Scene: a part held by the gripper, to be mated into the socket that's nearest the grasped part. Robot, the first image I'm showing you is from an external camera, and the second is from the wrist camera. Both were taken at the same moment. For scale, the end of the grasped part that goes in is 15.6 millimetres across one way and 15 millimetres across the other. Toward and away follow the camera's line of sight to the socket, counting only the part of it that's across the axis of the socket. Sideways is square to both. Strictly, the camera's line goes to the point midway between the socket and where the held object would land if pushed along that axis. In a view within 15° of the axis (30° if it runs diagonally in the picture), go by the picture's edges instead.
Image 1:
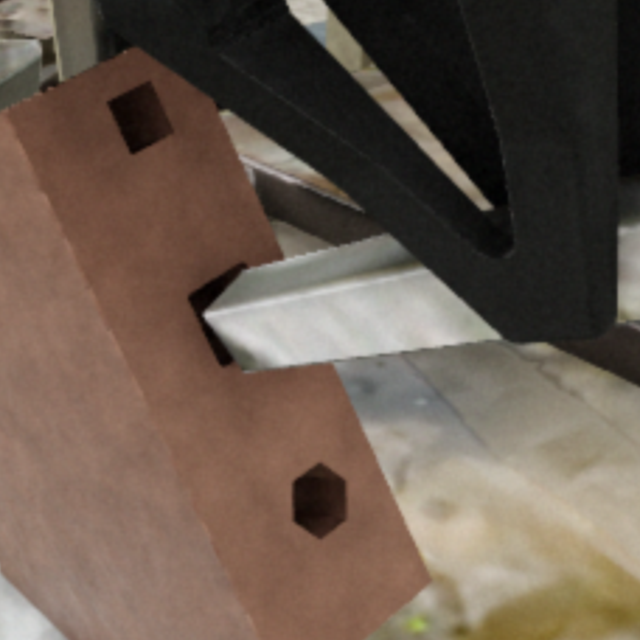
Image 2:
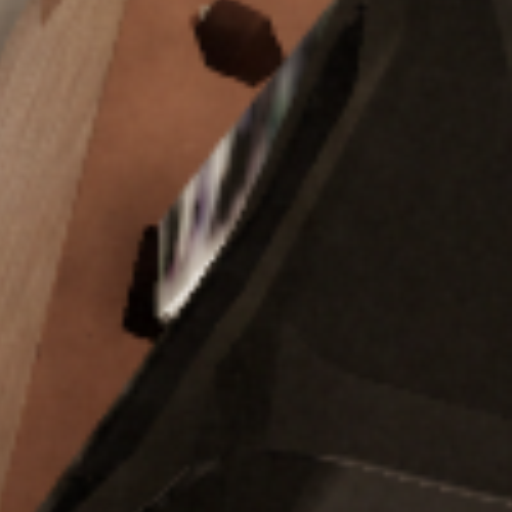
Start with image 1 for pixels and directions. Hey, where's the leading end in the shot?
(242, 322)
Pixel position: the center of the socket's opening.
(233, 314)
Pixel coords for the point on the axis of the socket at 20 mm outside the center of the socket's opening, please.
(300, 307)
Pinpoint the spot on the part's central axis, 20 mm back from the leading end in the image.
(315, 308)
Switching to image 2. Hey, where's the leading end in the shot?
(209, 280)
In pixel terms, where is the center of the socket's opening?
(188, 296)
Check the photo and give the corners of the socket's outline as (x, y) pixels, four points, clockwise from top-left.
(143, 221), (251, 264), (233, 372), (120, 330)
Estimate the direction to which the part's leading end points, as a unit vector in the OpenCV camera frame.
[-0.43, 0.59, 0.69]
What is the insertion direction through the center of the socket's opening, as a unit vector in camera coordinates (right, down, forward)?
[-0.50, 0.58, 0.64]
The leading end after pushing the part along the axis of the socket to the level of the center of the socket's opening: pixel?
(198, 291)
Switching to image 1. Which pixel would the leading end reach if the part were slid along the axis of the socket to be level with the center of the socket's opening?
(231, 323)
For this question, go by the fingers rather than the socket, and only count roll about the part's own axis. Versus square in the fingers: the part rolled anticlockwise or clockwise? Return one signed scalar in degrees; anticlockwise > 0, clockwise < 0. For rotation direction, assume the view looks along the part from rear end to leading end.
10
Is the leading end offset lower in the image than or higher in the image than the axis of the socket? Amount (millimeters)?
2 mm lower
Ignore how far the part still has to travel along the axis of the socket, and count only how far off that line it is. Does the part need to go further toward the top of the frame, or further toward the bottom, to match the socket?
Further toward the top
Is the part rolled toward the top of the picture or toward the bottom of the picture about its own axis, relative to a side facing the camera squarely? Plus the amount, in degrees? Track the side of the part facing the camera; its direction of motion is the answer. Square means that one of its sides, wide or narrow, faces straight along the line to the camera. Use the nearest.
30 degrees down
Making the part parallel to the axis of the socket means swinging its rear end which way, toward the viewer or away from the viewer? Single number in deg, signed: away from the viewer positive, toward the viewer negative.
-3
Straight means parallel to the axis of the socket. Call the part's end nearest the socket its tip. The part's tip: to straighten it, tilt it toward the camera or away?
Away, by 3°.
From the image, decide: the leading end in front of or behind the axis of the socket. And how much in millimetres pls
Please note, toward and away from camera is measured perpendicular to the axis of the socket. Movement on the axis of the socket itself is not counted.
1 mm in front
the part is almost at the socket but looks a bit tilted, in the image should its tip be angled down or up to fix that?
its tip should be angled up.
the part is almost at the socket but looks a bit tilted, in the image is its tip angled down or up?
its tip is angled down.
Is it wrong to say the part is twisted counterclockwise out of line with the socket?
No
